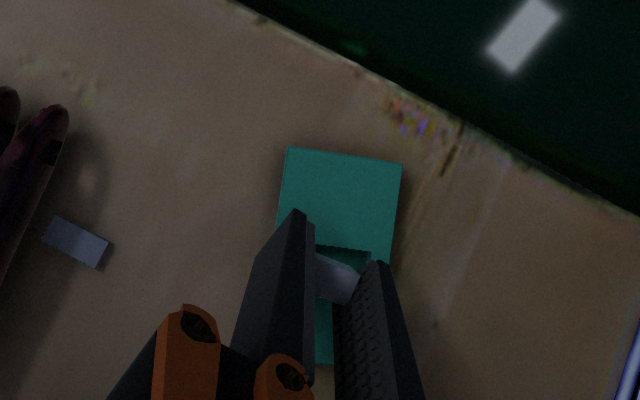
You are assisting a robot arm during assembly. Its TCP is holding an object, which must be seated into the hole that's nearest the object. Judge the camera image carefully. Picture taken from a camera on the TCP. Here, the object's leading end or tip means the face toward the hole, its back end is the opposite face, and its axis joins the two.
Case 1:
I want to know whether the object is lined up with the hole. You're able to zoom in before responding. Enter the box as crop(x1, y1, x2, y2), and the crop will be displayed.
crop(210, 150, 410, 350)
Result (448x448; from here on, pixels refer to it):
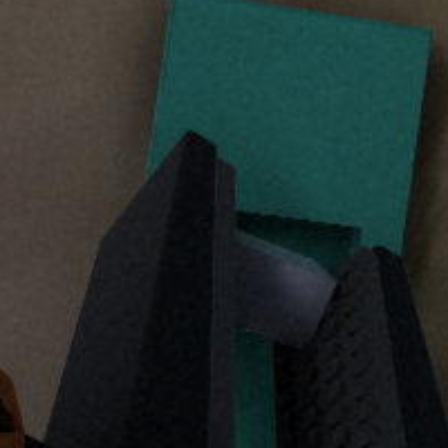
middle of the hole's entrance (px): (288, 254)
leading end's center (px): (232, 267)
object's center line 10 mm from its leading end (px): (250, 287)
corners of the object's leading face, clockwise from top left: (180, 206), (312, 259), (282, 326), (149, 275)
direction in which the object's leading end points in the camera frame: [-0.24, -0.15, 0.96]

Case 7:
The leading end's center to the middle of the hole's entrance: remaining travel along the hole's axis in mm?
Unclear when looking along the axis: roughly 17 to 40 mm. A look from the side would settle it.
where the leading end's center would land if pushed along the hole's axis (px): (219, 255)
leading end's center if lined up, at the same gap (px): (308, 266)

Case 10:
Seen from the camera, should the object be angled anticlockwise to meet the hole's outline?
Yes

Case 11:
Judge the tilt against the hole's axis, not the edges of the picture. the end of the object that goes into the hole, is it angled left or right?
left

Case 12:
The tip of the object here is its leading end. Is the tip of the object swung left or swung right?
It's swung left.

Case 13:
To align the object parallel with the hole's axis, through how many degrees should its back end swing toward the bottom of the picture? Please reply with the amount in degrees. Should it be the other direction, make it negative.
-10

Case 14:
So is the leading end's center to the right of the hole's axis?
no

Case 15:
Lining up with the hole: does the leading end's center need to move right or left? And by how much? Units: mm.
right, 10.3 mm

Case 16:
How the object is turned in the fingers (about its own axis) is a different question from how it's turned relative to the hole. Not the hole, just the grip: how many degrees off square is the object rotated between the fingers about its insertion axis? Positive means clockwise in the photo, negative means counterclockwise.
-9°

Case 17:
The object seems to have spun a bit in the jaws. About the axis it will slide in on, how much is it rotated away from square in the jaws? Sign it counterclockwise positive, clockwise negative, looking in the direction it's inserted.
9°
